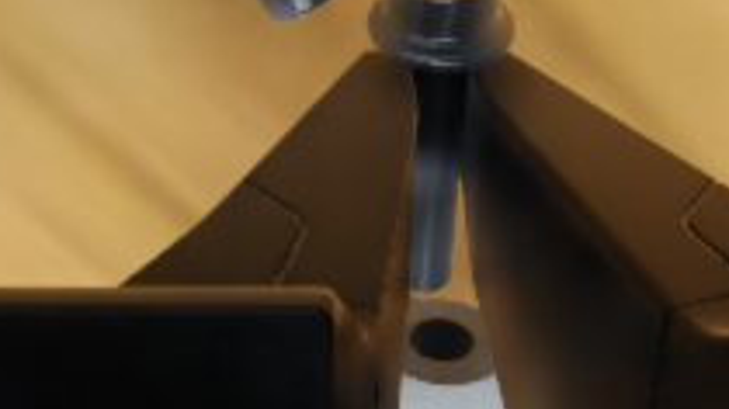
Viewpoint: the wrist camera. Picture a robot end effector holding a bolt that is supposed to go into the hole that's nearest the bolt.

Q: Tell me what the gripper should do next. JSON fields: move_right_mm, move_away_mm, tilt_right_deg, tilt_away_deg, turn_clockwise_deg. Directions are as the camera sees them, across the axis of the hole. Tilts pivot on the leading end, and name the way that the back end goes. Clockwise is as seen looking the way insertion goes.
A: {"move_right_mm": 2.4, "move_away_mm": -0.1, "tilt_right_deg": 0, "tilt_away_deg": 10, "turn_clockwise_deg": 0}
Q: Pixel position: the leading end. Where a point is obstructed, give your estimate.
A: [423, 274]
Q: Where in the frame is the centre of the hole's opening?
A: [441, 340]
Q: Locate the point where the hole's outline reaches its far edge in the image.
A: [443, 319]
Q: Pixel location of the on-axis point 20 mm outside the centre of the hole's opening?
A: [456, 177]
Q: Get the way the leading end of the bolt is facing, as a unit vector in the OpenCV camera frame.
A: [0.00, 0.82, 0.58]
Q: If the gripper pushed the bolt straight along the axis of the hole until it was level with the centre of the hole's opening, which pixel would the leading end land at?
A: [418, 336]
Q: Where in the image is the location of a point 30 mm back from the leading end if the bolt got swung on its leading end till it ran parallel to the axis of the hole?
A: [444, 5]
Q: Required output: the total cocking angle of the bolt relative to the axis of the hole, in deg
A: 10 degrees
